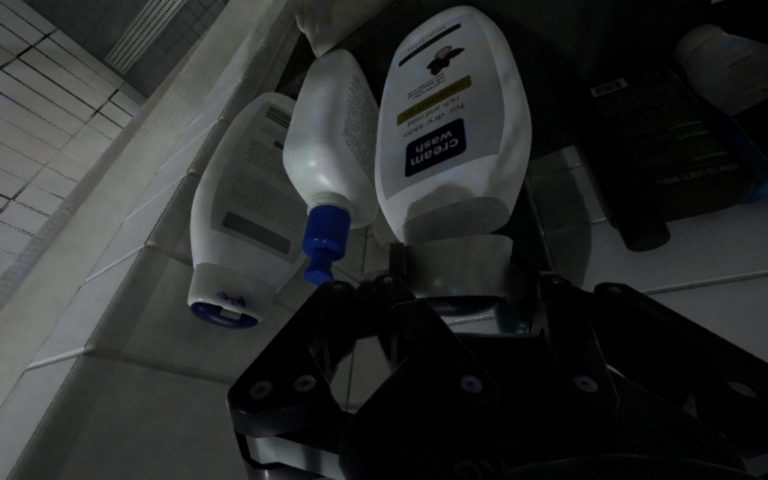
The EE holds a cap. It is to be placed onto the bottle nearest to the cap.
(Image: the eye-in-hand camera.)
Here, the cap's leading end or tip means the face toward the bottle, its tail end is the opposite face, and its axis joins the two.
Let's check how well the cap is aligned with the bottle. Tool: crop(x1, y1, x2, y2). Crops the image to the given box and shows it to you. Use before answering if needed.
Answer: crop(330, 140, 540, 350)
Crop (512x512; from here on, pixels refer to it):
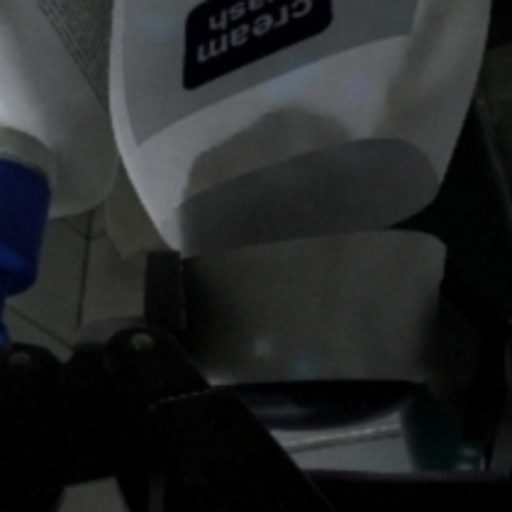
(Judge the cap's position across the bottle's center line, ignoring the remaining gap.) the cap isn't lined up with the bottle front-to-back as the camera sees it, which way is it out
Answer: back, away from the camera
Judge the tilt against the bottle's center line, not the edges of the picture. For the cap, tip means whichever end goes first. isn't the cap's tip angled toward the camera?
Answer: yes
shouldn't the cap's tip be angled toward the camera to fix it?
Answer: no
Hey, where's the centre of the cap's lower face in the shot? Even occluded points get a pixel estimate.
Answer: (293, 261)
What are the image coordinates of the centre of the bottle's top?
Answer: (291, 211)
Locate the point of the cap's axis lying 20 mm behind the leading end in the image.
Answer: (297, 356)
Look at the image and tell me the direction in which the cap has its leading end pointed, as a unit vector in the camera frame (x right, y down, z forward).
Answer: [0.01, -0.97, 0.26]
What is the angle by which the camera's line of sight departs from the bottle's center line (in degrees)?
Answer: 53 degrees
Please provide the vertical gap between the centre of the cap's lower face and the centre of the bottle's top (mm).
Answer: 11 mm
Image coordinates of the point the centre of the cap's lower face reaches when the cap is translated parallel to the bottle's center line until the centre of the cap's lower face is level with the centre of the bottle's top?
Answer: (290, 218)
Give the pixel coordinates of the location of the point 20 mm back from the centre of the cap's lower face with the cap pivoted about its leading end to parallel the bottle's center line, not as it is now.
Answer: (299, 346)
